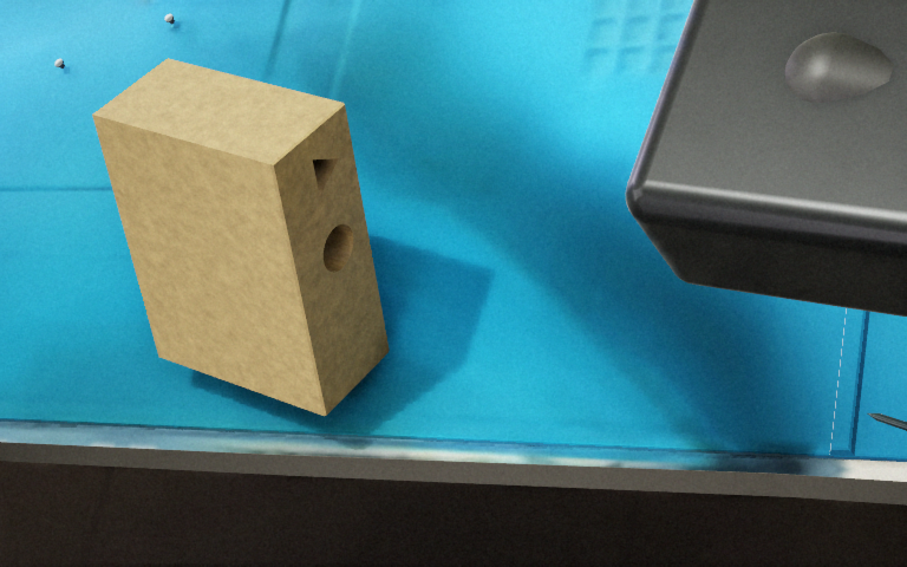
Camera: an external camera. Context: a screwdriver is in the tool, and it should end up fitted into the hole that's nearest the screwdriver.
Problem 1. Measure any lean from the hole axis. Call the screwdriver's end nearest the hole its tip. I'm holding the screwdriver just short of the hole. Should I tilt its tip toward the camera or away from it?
Away from the camera.
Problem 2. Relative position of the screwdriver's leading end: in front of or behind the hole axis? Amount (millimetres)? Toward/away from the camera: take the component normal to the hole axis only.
In front, 2.1 mm
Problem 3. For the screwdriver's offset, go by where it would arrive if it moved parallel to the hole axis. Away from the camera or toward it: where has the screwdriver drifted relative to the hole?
Toward it
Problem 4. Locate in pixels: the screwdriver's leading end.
(866, 413)
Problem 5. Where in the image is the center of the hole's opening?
(338, 248)
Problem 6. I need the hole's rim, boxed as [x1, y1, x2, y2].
[323, 224, 353, 272]
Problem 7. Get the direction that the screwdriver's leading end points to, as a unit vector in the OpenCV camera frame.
[-0.94, -0.31, 0.15]
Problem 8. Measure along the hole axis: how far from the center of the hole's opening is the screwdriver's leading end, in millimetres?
113.3 mm
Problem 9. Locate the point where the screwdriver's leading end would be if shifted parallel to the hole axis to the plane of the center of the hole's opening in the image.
(331, 251)
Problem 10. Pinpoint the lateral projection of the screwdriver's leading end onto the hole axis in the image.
(872, 409)
